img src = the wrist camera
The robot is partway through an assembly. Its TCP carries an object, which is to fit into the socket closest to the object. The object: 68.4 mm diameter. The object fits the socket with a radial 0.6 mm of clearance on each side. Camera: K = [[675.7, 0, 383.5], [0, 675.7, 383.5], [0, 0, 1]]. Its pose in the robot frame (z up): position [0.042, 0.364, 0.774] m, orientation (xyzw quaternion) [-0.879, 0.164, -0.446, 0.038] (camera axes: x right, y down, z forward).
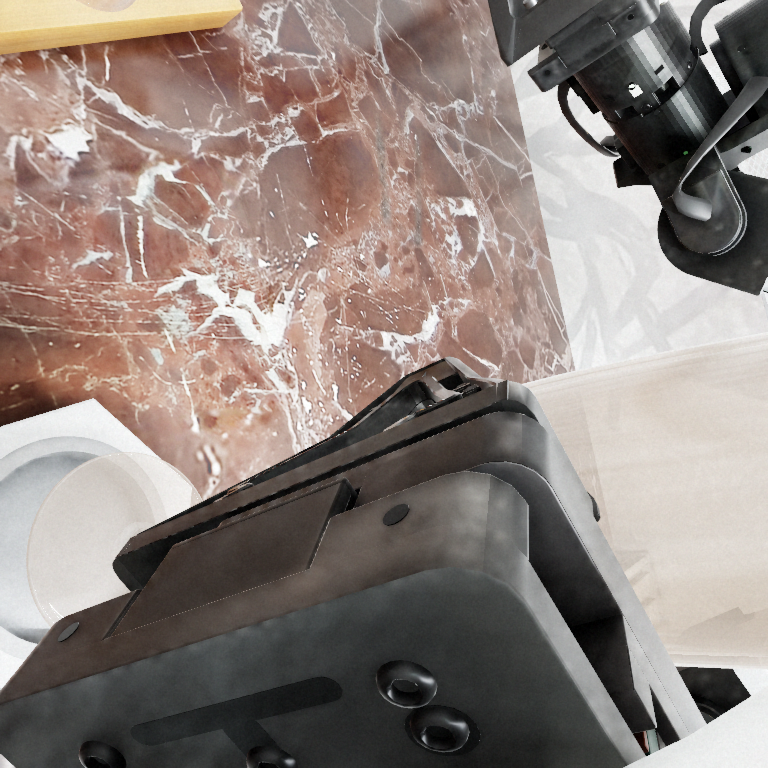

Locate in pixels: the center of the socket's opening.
(73,544)
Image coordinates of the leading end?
(127,549)
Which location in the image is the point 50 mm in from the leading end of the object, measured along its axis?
(213,542)
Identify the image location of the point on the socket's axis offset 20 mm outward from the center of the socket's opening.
(101,540)
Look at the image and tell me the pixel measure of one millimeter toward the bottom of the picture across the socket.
2.8
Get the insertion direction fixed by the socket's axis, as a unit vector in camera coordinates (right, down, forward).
[-0.77, 0.21, 0.60]
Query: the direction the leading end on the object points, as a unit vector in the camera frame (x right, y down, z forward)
[-0.76, 0.20, 0.62]
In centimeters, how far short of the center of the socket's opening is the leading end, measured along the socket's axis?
2.66 cm
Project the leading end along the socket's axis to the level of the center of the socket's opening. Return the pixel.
(88,554)
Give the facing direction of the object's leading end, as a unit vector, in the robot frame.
[0.03, 0.01, -1.00]
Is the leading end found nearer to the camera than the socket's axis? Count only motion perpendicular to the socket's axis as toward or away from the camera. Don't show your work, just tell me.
no
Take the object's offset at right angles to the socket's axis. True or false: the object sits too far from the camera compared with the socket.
True
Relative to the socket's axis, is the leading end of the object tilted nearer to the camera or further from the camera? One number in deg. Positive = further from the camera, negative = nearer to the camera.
1
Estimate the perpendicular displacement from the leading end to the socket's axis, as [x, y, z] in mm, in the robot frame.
[-4.1, 5.8, 0.0]
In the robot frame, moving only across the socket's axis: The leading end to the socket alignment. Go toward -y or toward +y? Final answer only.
+y
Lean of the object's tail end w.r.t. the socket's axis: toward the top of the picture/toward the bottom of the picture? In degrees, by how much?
down, 1 degree
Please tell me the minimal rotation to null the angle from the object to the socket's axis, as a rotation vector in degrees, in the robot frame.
[-1, 2, 0]
